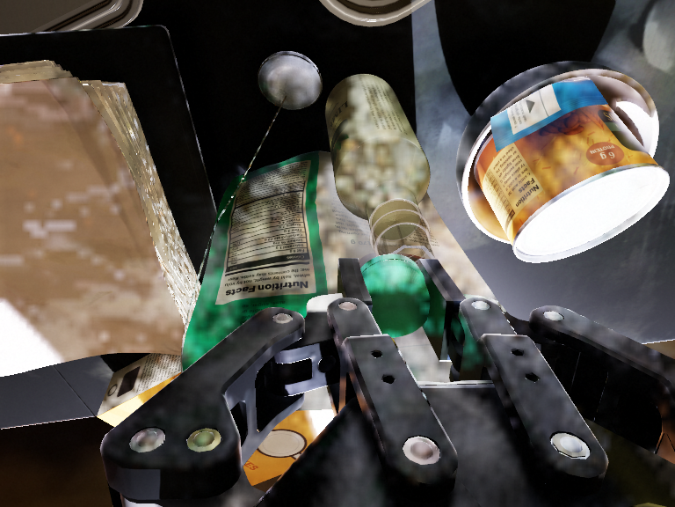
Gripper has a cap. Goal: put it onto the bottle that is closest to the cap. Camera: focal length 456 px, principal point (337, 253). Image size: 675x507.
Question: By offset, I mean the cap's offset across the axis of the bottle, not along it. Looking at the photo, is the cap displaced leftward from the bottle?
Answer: Yes
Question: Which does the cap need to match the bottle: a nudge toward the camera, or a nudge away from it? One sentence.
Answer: It needs a nudge away from the camera.
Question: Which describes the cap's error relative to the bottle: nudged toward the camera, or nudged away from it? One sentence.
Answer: It's nudged toward the camera.
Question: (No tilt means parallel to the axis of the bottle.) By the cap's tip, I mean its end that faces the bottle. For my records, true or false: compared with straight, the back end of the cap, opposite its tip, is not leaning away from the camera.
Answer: True
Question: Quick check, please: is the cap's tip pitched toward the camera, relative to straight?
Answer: No
